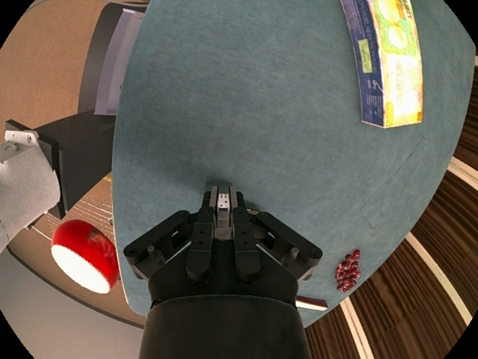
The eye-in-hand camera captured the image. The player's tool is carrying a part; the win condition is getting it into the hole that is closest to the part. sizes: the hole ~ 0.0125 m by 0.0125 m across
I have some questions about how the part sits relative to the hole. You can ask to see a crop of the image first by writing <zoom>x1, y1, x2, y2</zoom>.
<zoom>180, 160, 280, 260</zoom>
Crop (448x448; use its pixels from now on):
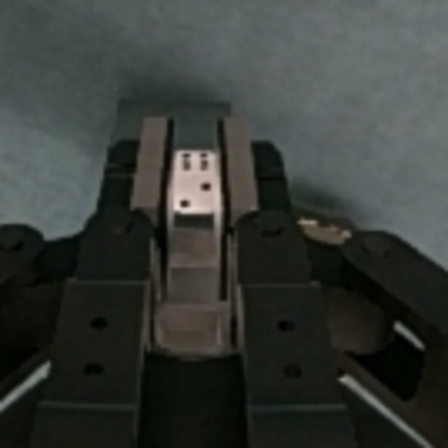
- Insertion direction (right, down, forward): [-0.07, 0.89, 0.45]
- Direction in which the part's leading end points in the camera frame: [-0.06, 0.90, 0.44]
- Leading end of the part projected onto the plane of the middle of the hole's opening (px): [193, 240]
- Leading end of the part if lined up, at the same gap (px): [192, 208]
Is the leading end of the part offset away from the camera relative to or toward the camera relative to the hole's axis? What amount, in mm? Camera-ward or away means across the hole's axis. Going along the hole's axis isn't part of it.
Away, 2.5 mm
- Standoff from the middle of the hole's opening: 11.1 mm
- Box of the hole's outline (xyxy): [163, 230, 218, 264]
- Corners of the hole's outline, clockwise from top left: [165, 230], [218, 232], [218, 264], [163, 263]
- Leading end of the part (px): [194, 202]
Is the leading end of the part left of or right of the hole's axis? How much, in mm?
Right, 0.4 mm
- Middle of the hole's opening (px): [191, 247]
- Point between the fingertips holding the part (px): [194, 171]
